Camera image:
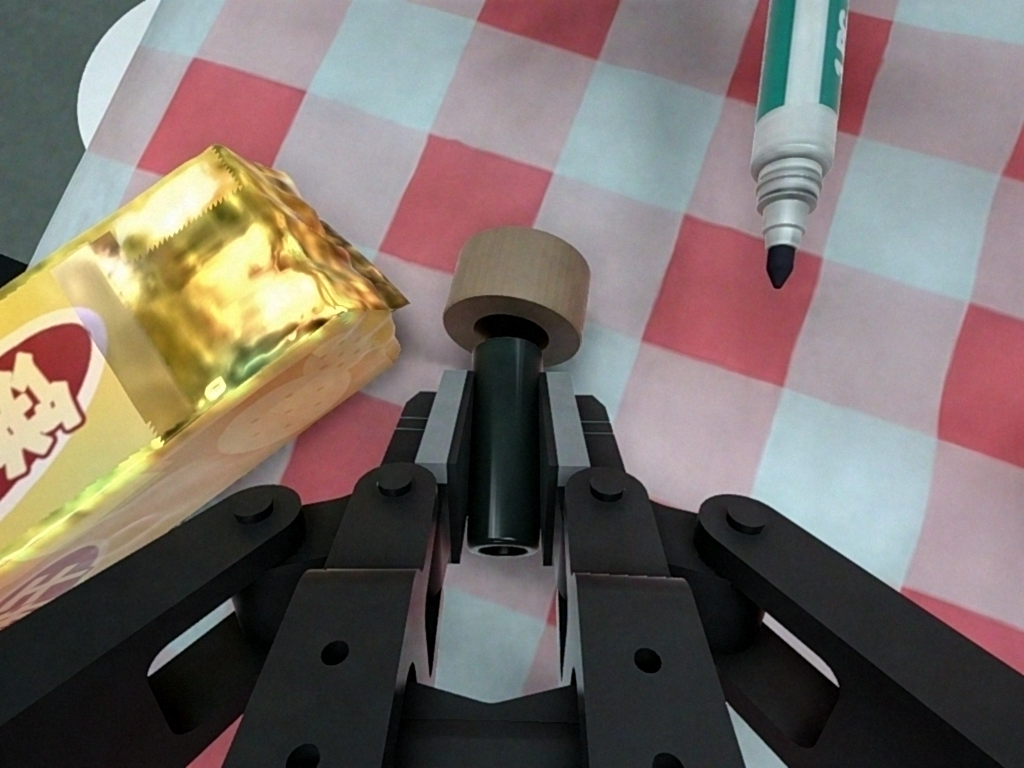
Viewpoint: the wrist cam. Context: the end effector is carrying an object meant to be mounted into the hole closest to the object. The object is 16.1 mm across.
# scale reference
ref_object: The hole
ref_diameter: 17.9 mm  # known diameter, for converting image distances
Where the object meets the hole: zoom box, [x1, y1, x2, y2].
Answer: [260, 210, 680, 630]
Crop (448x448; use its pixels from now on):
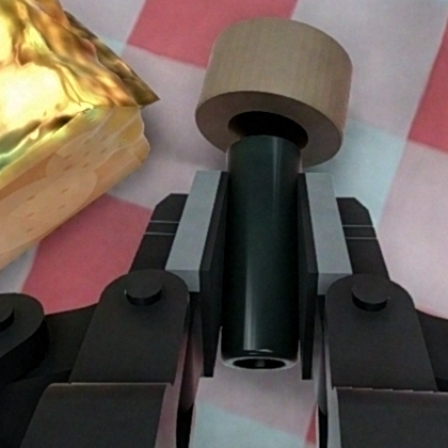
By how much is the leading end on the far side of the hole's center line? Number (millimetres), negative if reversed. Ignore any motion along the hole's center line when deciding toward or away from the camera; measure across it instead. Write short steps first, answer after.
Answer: Leading end at (263, 154), hole at (267, 134)
Gap along the axis ≈ 5.1 mm
Pushed straight in, it lands at (268, 134)
Its miss has a component of 0.5 px to the far side
Scale that way ≈ 2.24 px/mm
Offset = 0.5 / 2.24 = 0.2 mm
Answer: 0.2
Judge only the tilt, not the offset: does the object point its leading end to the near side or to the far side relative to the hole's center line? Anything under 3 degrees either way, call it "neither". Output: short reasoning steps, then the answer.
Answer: If it were straight, the object would be seen about 63° from end-on
It's seen about 58° from end-on
Its tail end leans 63 - 58 = 5° to the near side, so its leading end points to the far side
Answer: far side
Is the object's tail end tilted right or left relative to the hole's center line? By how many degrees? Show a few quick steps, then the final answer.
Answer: Leading end at (263, 154)
30 mm back along its center line: (260, 289)
If it were straight, that would be at (236, 290)
The difference has a component of 24.0 px right
At about 5.21 px/mm, that's 24.0 / 5.21 = 4.6 mm
Its tail end leans asin(4.6 / 30) = 9° that way, so its leading end points left
Answer: right, 9 degrees
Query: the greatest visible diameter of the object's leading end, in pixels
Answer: 75 px
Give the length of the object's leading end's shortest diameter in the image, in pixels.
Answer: 39 px
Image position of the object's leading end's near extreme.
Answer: (267, 134)
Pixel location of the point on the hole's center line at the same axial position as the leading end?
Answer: (263, 154)
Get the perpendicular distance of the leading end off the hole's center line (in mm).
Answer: 0.2 mm
